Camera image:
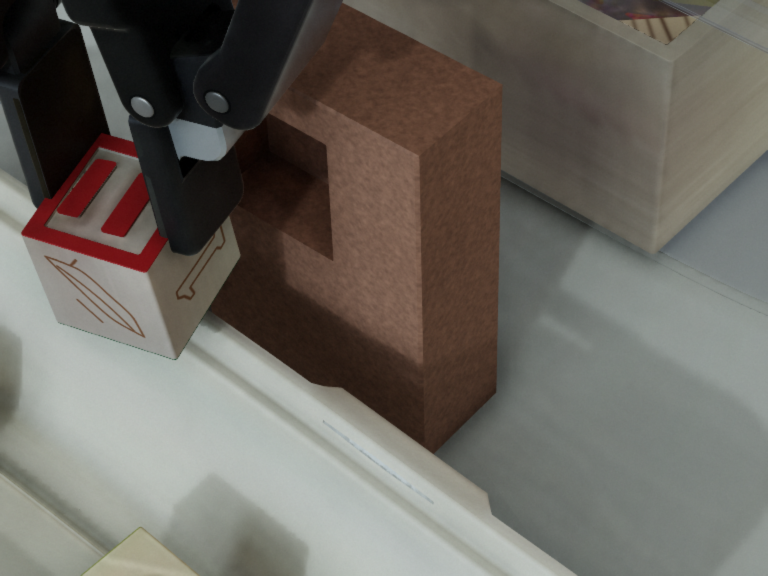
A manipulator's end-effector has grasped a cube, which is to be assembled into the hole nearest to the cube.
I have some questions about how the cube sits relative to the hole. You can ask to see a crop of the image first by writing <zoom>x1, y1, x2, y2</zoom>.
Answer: <zoom>0, 0, 430, 430</zoom>
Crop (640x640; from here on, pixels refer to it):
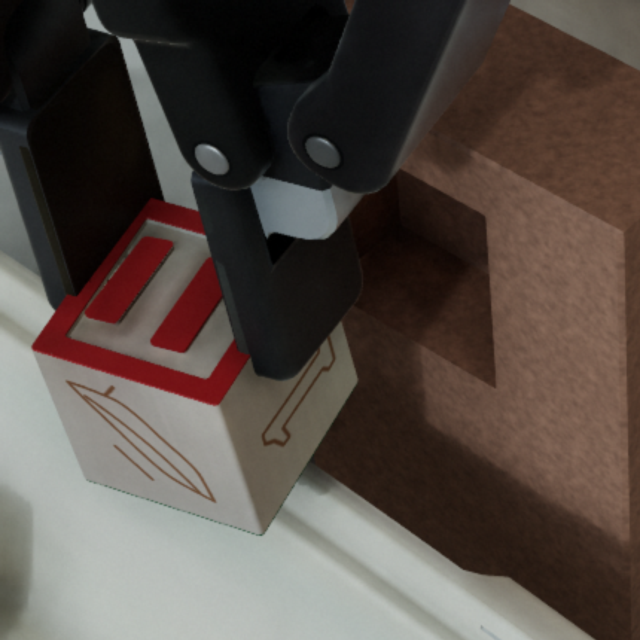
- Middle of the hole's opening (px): (400, 253)
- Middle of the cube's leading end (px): (250, 288)
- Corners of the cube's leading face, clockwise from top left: (137, 193), (321, 245), (360, 380), (184, 328)
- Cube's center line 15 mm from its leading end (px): (199, 365)
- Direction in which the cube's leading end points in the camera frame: [0.42, -0.75, 0.52]
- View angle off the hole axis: 59°
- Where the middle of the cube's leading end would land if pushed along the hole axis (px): (356, 203)
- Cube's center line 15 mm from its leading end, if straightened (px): (176, 346)

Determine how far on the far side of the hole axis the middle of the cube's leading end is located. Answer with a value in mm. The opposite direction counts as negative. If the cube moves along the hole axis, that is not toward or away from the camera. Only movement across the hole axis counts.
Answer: +0.9

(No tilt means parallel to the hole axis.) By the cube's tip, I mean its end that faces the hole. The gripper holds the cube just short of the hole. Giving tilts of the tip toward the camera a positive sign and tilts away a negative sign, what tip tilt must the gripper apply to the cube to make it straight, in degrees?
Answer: +3°

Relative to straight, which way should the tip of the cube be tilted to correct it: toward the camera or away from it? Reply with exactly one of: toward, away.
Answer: toward

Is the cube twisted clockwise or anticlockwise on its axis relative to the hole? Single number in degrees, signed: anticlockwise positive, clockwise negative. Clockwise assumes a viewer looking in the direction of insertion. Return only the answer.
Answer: +2

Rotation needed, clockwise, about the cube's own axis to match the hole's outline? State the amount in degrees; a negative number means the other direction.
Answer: +2

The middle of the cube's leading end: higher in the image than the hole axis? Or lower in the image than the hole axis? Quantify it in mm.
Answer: Higher, 9.7 mm

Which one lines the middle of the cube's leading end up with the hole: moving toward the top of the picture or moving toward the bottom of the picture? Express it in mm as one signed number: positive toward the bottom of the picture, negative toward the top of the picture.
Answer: +9.7

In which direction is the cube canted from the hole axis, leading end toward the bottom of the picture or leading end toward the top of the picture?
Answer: Up

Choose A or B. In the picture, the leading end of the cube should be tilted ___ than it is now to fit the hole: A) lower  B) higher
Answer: A
